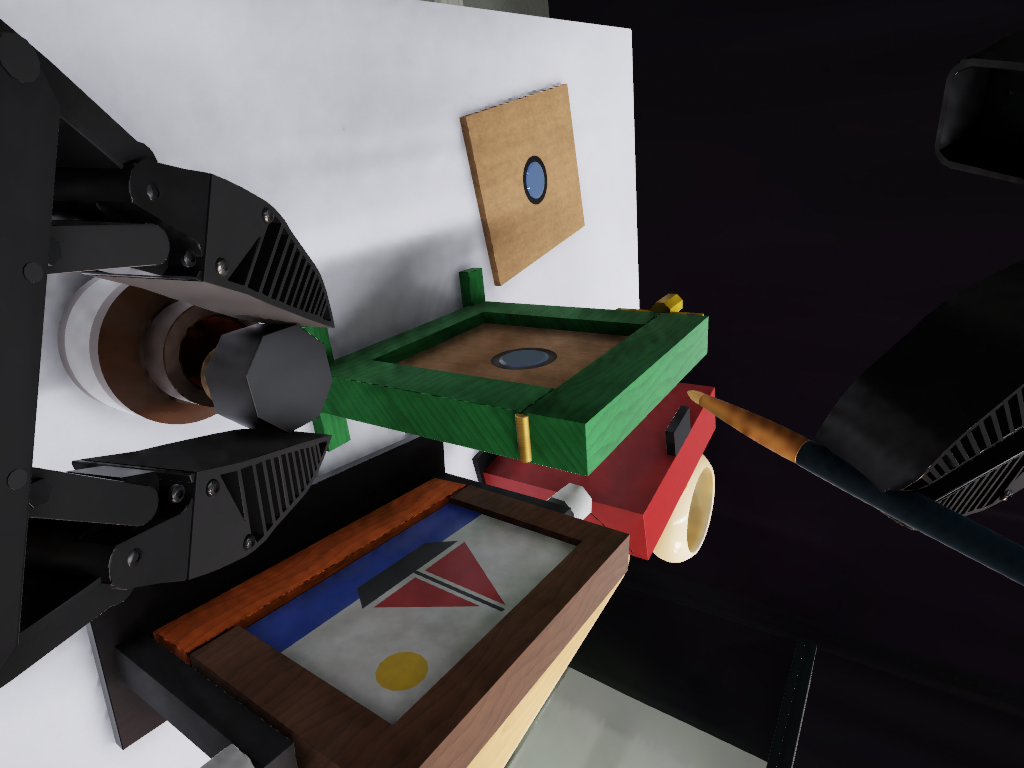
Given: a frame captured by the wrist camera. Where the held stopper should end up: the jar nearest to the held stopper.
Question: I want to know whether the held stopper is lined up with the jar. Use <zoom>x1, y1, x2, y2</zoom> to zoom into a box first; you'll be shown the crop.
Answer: <zoom>100, 240, 310, 450</zoom>
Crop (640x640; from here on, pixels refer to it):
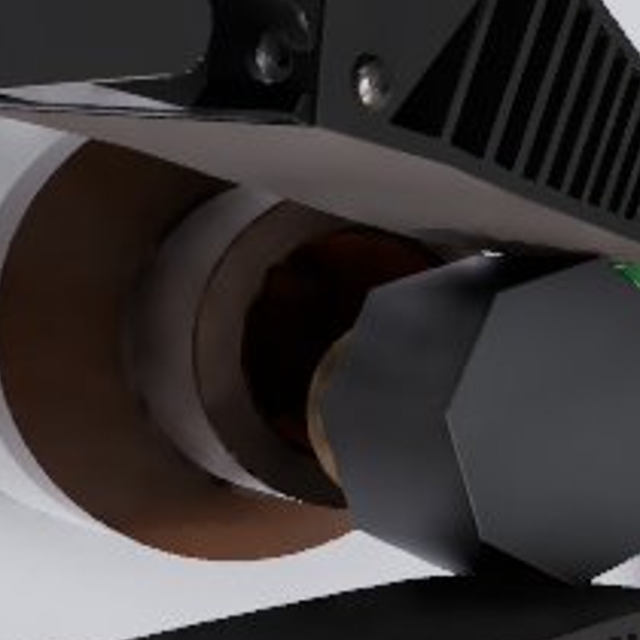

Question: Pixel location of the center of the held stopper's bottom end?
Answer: (391, 411)

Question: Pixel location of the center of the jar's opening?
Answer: (364, 347)

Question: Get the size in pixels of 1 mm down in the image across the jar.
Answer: 9.6

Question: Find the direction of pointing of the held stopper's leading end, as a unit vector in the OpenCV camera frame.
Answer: [-0.88, -0.04, 0.46]

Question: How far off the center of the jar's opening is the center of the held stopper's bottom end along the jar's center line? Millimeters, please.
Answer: 2.8 mm

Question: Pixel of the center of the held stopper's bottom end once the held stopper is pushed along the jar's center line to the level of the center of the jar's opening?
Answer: (376, 407)

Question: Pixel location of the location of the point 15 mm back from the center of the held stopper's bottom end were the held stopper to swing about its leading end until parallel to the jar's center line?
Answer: (476, 429)

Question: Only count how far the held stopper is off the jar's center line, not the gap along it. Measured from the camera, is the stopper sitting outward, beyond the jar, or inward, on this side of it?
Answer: Outward

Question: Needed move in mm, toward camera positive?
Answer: 2.8 mm

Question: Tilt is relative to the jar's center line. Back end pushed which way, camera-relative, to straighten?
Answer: Toward the camera.

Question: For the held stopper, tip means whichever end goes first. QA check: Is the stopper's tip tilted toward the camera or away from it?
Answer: The tip is tilted 4.6° toward the camera.

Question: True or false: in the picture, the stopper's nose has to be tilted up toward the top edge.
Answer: True

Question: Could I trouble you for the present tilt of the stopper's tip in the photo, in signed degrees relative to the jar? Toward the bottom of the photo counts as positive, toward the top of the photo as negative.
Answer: +5.8°

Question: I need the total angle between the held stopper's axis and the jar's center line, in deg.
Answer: 7.4
